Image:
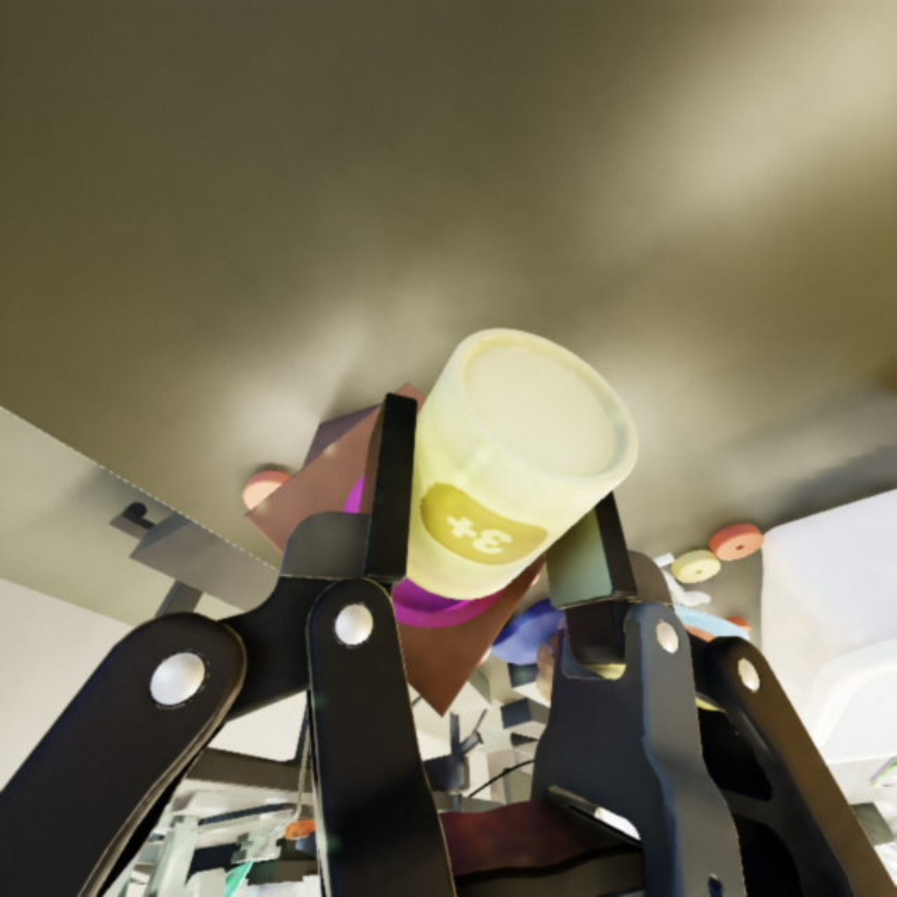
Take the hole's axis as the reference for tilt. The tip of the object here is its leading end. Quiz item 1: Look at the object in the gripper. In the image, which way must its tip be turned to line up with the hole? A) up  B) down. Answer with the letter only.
A

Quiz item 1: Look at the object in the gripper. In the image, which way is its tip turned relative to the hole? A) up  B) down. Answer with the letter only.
B

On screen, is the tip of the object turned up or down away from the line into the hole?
down

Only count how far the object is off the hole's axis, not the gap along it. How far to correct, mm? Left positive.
4.0 mm

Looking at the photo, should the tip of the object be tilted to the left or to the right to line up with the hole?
To the right.
